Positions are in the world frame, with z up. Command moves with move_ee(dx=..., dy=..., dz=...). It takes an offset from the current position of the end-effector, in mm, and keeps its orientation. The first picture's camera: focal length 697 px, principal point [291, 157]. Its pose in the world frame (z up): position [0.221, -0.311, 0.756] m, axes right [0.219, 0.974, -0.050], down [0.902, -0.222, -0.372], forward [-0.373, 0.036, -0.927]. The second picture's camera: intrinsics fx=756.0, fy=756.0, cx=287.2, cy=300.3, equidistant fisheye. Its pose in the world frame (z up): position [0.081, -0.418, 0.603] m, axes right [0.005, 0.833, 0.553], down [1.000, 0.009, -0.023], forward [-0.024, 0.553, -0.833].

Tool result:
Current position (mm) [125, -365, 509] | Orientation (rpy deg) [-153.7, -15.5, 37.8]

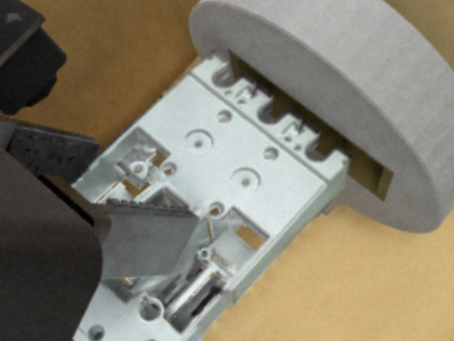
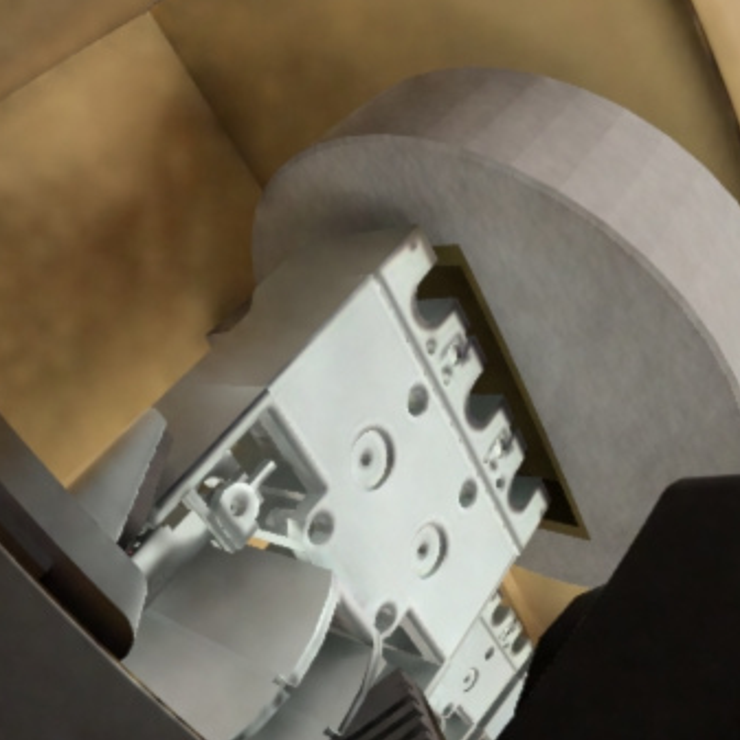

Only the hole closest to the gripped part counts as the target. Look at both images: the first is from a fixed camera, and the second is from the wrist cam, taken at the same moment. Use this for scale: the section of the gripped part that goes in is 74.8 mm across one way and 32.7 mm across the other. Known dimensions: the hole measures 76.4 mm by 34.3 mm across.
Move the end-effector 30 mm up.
move_ee(dx=0, dy=0, dz=30)

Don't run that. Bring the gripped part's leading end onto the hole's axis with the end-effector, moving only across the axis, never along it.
move_ee(dx=9, dy=7, dz=1)
